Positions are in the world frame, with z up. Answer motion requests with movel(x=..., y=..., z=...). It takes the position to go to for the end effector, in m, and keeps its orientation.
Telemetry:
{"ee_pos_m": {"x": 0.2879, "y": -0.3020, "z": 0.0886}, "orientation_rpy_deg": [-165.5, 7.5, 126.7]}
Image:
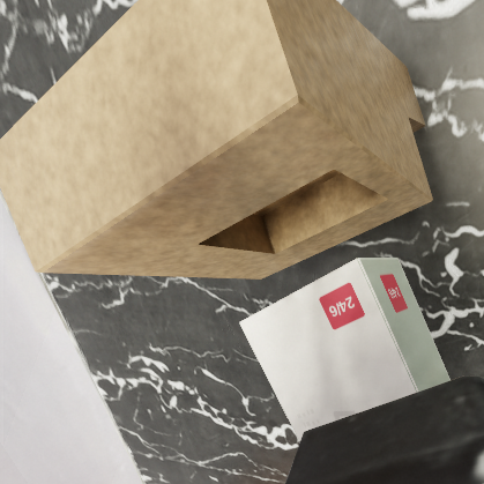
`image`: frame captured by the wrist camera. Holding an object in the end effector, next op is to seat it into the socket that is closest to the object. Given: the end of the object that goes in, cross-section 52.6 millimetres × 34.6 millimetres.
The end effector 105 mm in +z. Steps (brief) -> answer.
Now at {"x": 0.2879, "y": -0.3020, "z": 0.0886}
Move by {"x": 0.0000, "y": 0.0000, "z": 0.1050}
x: 0.2879 + 0.0000 = 0.2879
y: -0.3020 + 0.0000 = -0.3020
z: 0.0886 + 0.1050 = 0.1936
Final answer: movel(x=0.2879, y=-0.3020, z=0.1936)
